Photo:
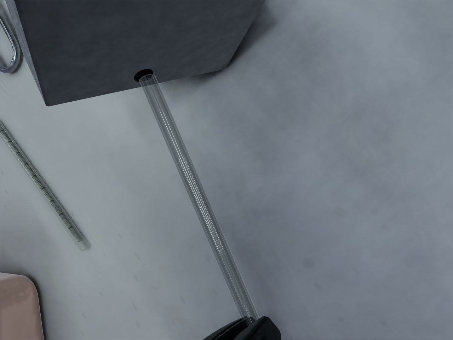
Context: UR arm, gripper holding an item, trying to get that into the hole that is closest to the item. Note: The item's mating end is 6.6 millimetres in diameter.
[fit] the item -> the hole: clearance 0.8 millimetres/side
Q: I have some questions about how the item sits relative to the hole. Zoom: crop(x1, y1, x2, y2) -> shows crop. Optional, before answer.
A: crop(100, 30, 210, 140)
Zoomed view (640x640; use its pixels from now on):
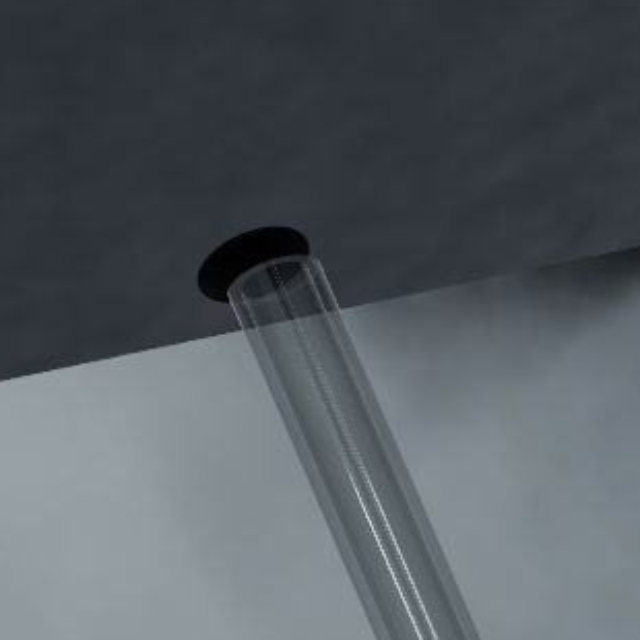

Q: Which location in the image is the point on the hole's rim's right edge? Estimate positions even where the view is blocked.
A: [307, 240]

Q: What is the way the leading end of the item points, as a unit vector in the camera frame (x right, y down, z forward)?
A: [-0.40, -0.92, 0.02]

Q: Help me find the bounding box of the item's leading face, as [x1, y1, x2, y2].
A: [227, 254, 320, 304]

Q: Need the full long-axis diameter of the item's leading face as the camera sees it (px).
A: 97 px

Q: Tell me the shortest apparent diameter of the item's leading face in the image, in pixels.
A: 40 px

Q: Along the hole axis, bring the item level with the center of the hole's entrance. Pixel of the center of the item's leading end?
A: [257, 247]

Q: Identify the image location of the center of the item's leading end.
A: [274, 280]

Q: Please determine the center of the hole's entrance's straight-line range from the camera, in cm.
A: 12.7 cm

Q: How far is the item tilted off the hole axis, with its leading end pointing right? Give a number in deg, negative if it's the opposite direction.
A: 4

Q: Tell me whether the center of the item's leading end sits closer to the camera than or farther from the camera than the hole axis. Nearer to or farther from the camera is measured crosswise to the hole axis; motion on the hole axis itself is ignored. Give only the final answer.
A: Closer

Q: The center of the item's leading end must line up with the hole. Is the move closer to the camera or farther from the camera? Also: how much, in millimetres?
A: Farther, 2 mm

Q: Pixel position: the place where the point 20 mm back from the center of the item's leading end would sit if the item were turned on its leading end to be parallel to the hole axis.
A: [401, 529]

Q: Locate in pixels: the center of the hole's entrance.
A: [254, 265]

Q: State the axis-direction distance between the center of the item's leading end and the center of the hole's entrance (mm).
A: 3 mm

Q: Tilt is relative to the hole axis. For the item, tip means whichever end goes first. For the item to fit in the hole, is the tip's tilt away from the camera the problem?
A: No

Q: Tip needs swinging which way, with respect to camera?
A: Away from the camera.
